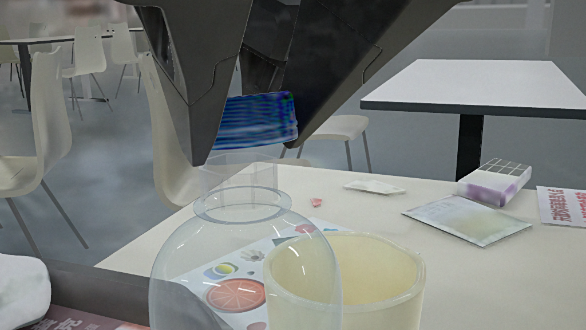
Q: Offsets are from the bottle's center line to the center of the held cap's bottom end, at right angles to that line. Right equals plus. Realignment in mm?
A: -4 mm

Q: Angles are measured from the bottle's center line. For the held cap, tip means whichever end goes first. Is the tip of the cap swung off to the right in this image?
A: Yes.

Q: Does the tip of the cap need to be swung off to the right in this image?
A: No.

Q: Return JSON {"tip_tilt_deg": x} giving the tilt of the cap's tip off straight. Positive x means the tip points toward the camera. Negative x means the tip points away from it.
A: {"tip_tilt_deg": 9.4}

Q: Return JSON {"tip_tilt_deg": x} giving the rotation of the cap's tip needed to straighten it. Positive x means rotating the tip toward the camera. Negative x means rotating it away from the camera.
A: {"tip_tilt_deg": -9.4}
